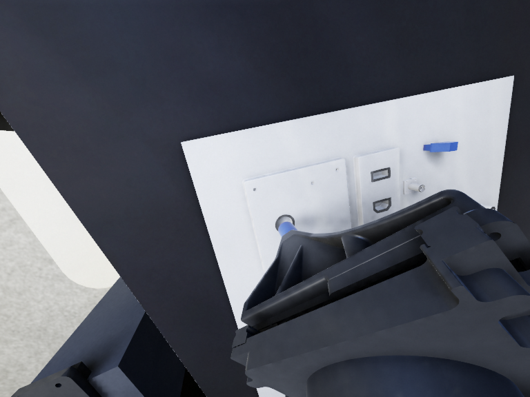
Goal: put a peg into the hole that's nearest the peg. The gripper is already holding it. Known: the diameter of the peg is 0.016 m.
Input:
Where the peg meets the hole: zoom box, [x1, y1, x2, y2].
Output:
[210, 170, 310, 270]
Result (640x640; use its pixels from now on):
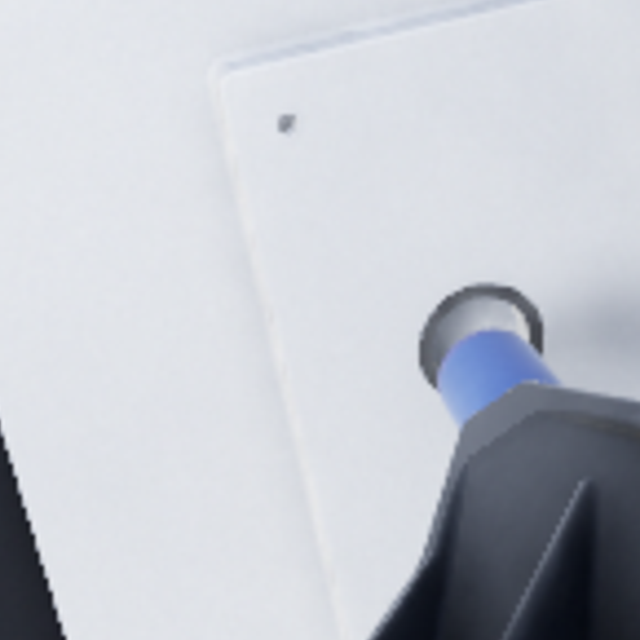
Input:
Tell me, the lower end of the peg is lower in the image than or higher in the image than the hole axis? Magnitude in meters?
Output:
0.0034 m higher
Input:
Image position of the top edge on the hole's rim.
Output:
(482, 297)
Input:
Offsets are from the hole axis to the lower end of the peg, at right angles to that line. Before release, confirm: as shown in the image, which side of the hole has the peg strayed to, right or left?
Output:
Left
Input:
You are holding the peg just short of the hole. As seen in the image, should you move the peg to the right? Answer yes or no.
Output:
Yes
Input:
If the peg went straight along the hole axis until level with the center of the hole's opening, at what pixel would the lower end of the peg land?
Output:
(452, 328)
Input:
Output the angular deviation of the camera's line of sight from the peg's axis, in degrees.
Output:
27
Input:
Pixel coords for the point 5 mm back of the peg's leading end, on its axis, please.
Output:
(497, 390)
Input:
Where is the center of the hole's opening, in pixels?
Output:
(481, 345)
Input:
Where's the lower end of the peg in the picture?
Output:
(488, 377)
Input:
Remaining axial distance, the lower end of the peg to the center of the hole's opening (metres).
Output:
0.0214 m
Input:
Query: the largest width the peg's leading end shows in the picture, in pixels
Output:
106
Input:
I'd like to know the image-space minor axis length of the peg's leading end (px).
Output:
95
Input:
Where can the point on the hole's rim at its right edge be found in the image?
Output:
(530, 342)
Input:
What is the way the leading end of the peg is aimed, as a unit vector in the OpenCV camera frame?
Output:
[-0.17, -0.23, 0.96]
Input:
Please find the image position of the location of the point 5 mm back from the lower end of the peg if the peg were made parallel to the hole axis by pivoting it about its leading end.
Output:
(498, 390)
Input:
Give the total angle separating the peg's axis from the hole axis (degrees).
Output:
1
